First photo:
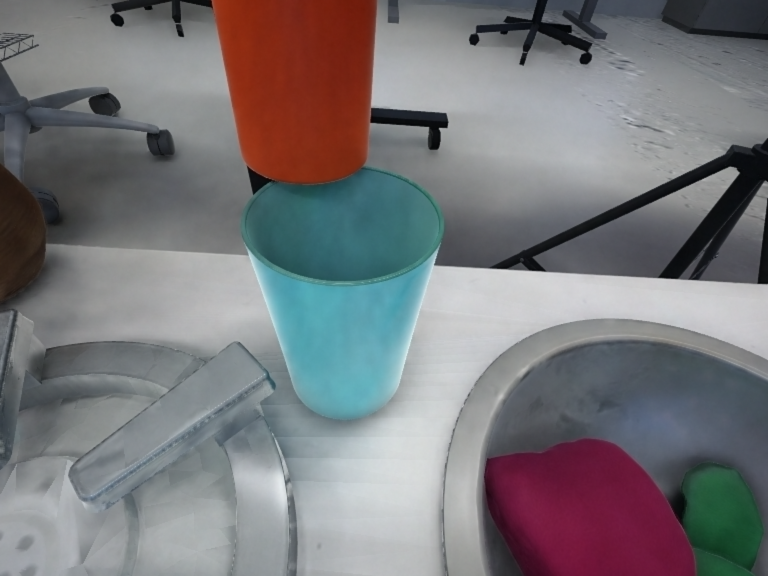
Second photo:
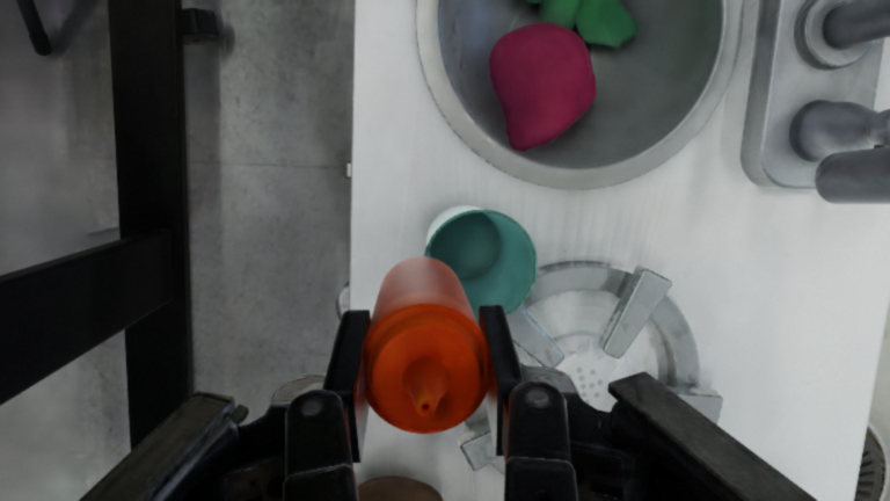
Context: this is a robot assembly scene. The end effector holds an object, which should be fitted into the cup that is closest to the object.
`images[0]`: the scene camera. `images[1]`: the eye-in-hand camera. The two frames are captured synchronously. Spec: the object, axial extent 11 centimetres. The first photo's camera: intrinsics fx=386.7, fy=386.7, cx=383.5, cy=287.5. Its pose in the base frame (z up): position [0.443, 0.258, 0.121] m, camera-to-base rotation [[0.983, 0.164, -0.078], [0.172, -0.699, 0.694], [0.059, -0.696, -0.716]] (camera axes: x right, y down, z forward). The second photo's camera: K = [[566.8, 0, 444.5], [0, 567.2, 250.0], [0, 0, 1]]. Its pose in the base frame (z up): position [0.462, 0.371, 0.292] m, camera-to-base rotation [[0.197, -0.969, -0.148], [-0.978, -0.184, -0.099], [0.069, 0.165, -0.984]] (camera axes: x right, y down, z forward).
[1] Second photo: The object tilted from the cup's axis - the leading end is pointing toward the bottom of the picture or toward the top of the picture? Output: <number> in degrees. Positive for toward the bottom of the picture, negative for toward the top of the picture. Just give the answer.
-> 1

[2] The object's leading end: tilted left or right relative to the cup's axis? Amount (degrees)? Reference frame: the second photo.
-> 1 degree right

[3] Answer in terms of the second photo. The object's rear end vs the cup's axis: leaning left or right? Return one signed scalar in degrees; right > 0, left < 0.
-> -1

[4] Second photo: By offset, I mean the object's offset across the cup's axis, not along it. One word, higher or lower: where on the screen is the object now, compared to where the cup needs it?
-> lower

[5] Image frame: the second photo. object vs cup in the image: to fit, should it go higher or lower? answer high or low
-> high
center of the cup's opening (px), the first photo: (344, 213)
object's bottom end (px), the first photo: (306, 154)
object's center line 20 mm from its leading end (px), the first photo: (301, 75)
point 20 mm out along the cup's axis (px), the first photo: (343, 130)
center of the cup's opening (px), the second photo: (480, 267)
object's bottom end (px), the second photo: (421, 297)
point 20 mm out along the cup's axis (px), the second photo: (487, 277)
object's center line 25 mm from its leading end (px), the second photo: (422, 312)
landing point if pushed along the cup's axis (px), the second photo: (421, 295)
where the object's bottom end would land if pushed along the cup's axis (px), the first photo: (307, 161)

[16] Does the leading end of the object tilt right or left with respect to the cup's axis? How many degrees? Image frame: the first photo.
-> 1 degree left

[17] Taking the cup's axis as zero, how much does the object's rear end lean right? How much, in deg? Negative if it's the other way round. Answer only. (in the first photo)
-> 1
